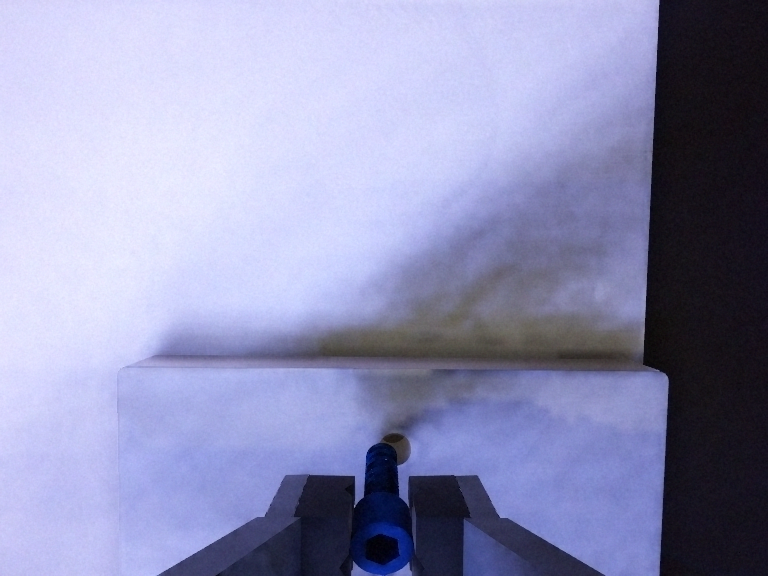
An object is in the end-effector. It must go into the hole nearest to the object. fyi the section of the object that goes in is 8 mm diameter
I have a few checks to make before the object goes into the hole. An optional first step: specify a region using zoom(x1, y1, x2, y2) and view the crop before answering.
zoom(300, 370, 490, 560)
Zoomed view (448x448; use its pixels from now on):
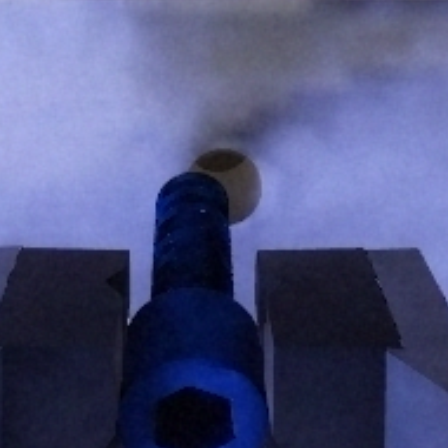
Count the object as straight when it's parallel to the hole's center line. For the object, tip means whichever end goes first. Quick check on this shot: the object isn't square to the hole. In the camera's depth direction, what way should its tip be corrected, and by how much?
Away from the camera, 10°
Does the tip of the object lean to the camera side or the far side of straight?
It leans to the camera side, by 10°.
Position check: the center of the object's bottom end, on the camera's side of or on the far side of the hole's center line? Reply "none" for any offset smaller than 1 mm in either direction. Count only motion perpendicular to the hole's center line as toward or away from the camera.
none
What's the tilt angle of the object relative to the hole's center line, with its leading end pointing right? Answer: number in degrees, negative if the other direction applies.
1
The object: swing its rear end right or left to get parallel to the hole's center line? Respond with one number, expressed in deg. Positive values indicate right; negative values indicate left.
1
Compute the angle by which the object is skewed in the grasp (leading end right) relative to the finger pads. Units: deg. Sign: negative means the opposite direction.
0
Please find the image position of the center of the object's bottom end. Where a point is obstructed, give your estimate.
(192, 200)
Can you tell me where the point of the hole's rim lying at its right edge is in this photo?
(261, 185)
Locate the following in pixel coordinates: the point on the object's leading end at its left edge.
(155, 202)
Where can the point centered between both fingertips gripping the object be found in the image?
(192, 316)
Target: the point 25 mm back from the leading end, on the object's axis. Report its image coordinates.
(192, 392)
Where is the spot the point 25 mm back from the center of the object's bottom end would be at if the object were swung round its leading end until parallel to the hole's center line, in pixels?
(195, 344)
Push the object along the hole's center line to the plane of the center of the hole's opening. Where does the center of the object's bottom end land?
(191, 185)
